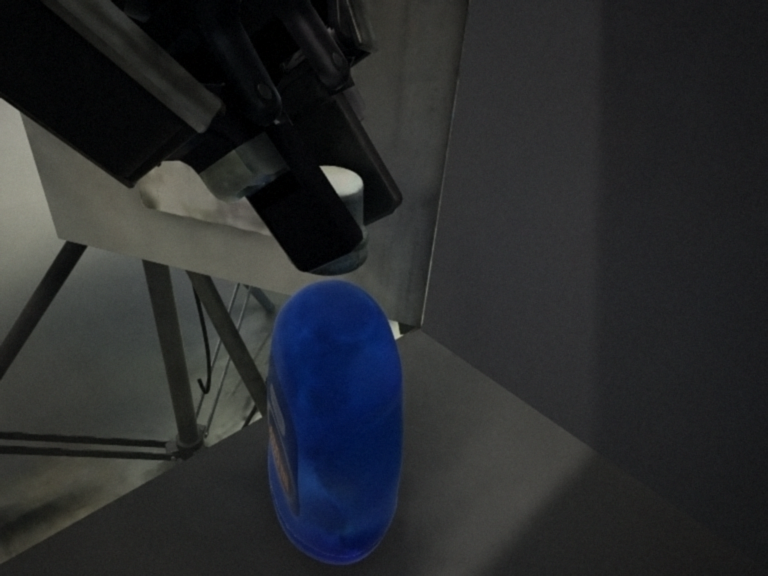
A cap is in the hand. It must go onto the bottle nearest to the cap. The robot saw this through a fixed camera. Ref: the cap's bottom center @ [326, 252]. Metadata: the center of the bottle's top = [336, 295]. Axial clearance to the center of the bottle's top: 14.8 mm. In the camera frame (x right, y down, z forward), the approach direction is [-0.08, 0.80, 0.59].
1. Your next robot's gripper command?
Move the cap 3.3 mm right and 2.6 mm towards the camera. Then guide it straight on.
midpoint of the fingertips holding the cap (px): [355, 235]
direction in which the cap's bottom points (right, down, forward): [-0.09, 0.79, 0.60]
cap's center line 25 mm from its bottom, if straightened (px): [328, 178]
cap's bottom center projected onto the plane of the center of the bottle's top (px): [326, 290]
